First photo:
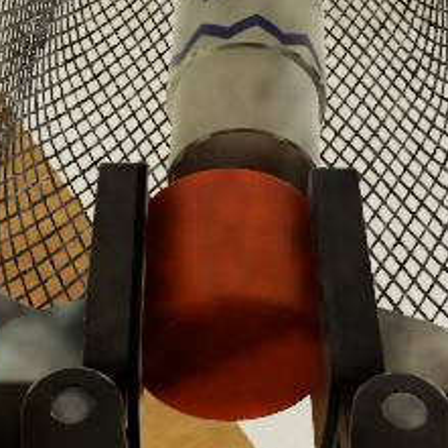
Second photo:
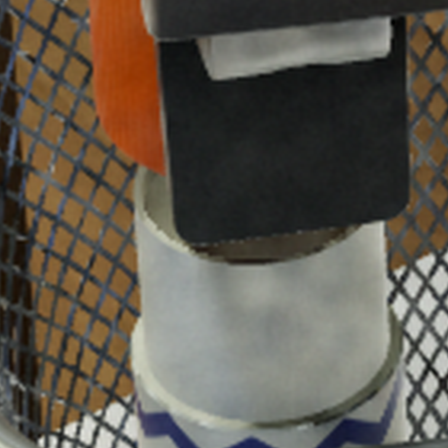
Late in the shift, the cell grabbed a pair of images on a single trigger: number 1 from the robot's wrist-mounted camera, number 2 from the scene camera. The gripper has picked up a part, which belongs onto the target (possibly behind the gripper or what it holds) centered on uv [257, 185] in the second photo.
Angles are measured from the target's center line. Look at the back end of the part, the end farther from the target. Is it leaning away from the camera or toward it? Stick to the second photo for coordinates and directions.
Toward it
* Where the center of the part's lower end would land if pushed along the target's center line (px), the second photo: (244, 173)
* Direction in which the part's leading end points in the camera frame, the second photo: [0.04, 0.73, 0.68]
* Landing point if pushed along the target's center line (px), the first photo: (230, 190)
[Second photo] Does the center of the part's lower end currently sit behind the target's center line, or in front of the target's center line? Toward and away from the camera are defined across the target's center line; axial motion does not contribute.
Behind
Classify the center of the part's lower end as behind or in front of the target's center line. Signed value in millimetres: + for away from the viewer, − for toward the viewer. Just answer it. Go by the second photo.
1.9
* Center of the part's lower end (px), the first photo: (227, 234)
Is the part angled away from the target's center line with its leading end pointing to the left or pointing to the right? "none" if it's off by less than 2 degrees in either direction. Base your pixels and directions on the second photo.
none
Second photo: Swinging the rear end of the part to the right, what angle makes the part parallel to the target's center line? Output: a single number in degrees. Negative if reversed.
0
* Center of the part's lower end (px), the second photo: (240, 93)
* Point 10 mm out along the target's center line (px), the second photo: (252, 100)
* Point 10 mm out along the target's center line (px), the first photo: (241, 233)
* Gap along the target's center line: 9.4 mm
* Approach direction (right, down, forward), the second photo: [0.05, 0.77, 0.64]
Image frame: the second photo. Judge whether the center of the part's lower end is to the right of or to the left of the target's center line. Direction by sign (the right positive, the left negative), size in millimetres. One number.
-1.1
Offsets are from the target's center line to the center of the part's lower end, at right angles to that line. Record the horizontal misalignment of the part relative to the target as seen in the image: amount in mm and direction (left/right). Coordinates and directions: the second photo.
1.1 mm left
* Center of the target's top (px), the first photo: (243, 186)
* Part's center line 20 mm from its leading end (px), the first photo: (231, 340)
